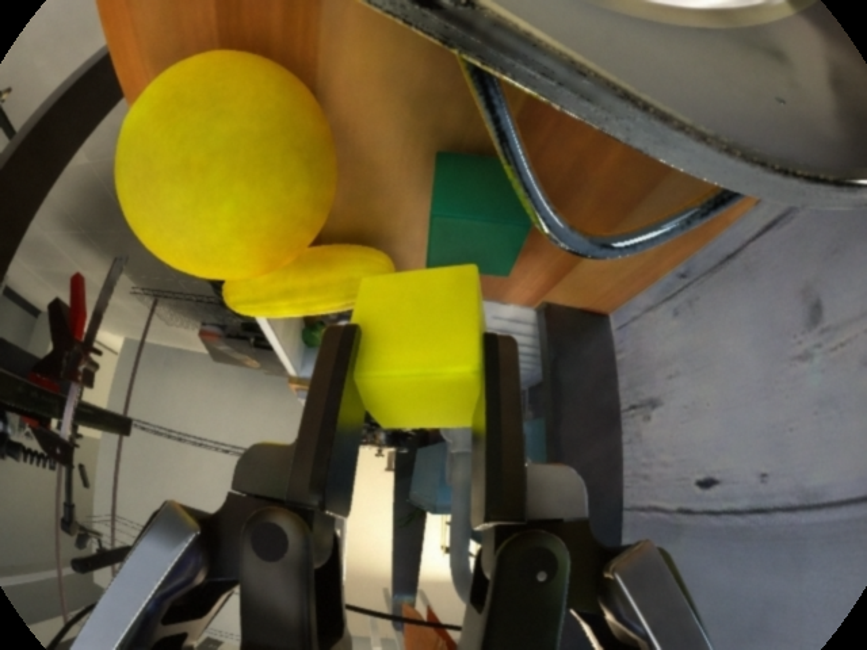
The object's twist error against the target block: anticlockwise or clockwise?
The twist error is anticlockwise.

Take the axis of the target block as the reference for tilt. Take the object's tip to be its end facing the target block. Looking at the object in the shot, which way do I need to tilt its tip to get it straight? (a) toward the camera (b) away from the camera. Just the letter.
a

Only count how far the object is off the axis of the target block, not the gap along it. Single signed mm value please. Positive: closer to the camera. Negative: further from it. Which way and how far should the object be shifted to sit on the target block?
-3

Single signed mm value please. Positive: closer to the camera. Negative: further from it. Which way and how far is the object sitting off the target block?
3

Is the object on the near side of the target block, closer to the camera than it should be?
Yes

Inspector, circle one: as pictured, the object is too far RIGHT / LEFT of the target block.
Left

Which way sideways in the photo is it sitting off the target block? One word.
left

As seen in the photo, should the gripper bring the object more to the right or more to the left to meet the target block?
It should bring it more to the right.
